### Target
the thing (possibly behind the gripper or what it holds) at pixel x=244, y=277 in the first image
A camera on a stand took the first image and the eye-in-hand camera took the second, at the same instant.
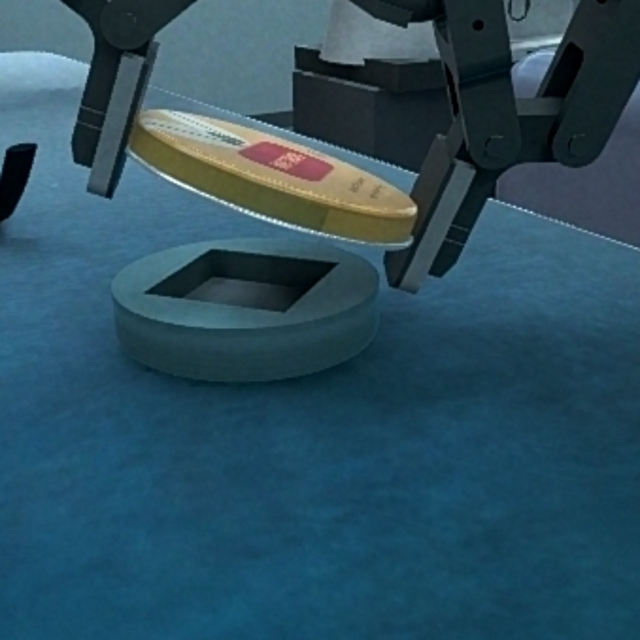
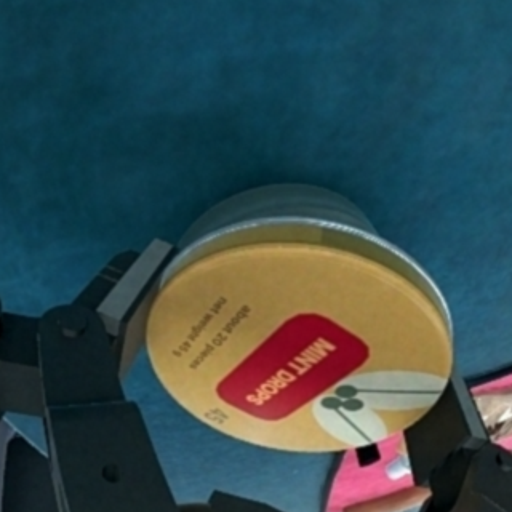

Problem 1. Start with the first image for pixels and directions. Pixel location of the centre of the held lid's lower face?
x=267, y=190
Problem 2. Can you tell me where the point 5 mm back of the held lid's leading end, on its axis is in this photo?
x=274, y=172
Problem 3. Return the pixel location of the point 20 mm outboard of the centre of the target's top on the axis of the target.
x=241, y=207
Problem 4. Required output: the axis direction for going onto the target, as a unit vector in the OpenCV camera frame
[0.05, 0.94, 0.33]
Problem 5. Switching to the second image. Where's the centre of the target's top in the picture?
x=285, y=306
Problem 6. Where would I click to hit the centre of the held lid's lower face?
x=298, y=352
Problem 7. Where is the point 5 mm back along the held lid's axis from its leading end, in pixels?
x=296, y=367
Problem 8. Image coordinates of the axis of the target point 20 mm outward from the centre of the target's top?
x=301, y=355
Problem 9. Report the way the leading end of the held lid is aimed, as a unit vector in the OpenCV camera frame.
[0.08, -0.62, 0.78]
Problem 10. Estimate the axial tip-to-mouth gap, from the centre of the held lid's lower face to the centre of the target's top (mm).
26.8 mm
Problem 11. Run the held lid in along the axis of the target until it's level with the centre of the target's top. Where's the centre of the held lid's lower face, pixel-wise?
x=275, y=281
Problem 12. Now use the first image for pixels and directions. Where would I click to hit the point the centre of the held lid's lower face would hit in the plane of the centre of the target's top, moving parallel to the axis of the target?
x=270, y=287
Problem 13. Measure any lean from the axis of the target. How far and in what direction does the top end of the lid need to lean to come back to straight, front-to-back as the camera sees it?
3° toward the camera
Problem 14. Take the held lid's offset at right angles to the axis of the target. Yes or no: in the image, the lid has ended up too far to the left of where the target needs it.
No
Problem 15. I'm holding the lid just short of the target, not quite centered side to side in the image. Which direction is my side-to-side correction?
Leftward.
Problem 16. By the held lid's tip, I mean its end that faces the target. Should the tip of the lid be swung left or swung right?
It should be swung right.
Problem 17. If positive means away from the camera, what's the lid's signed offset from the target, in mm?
-9.3 mm
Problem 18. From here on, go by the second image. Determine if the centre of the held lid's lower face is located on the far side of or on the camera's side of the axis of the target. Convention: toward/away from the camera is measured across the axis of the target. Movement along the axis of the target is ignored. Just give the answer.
Camera's side
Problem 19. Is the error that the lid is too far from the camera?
No
